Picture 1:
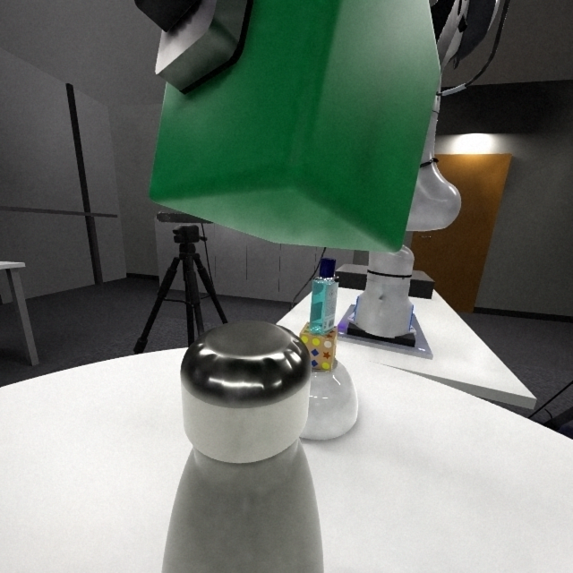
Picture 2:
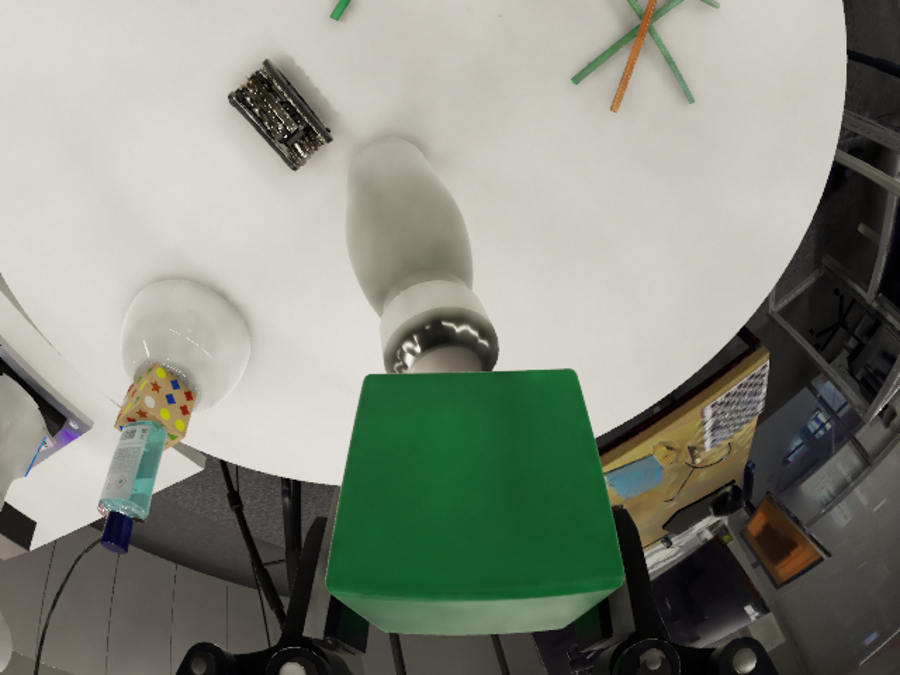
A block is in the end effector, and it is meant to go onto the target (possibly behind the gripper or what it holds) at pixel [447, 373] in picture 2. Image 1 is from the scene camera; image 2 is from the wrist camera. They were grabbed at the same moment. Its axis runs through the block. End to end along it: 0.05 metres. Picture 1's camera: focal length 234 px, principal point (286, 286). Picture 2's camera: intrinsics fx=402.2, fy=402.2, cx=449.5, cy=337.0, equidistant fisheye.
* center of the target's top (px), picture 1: (249, 335)
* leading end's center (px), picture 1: (279, 229)
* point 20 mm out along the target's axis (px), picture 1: (250, 277)
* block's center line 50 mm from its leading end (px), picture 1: (316, 35)
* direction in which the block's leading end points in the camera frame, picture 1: [-0.19, 0.98, 0.06]
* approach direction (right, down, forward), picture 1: [-0.05, 0.97, 0.23]
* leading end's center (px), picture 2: (471, 433)
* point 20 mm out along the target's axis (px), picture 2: (460, 417)
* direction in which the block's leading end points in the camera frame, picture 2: [0.01, -0.65, 0.76]
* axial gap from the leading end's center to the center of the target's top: 35.0 mm
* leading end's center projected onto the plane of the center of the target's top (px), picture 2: (444, 349)
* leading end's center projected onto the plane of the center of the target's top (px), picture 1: (274, 347)
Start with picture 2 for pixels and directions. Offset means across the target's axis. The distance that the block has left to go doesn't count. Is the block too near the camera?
Yes
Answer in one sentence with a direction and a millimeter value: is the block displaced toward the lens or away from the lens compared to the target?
It is displaced 11.4 mm toward the lens.
